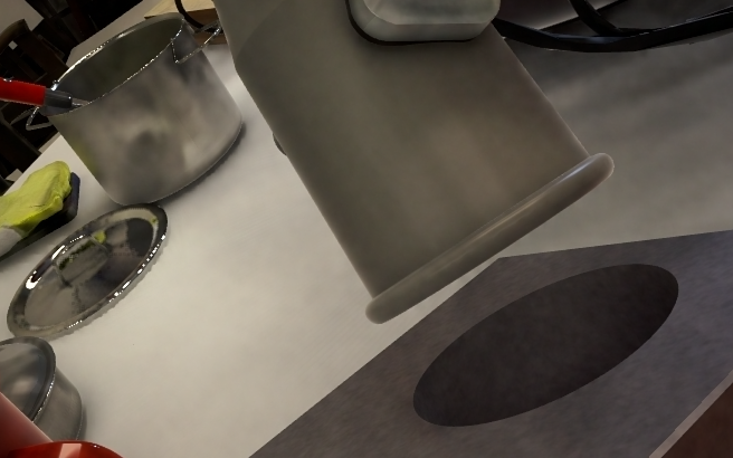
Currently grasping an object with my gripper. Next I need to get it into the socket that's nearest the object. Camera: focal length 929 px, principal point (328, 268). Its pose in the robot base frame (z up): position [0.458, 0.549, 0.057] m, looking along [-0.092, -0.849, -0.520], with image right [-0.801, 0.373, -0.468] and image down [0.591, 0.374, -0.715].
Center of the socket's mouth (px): (538, 339)
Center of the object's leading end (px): (494, 252)
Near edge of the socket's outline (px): (568, 394)
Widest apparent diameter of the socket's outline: 292 px
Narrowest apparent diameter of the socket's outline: 107 px
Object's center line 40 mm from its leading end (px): (360, 50)
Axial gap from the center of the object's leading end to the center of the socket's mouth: 17 mm

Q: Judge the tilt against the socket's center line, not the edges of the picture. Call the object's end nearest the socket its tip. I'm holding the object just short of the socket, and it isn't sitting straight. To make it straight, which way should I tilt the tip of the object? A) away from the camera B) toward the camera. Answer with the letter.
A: A

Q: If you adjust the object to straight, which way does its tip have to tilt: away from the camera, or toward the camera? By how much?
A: Away from the camera, 14 degrees

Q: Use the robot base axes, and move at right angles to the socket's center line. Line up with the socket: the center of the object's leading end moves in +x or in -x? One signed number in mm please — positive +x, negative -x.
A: 0

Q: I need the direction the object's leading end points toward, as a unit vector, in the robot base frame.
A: [0.06, 0.56, -0.82]

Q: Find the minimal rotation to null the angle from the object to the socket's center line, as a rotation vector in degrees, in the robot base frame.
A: [-15, -1, -1]

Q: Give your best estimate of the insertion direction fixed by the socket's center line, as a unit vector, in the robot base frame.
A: [0.08, 0.34, -0.94]
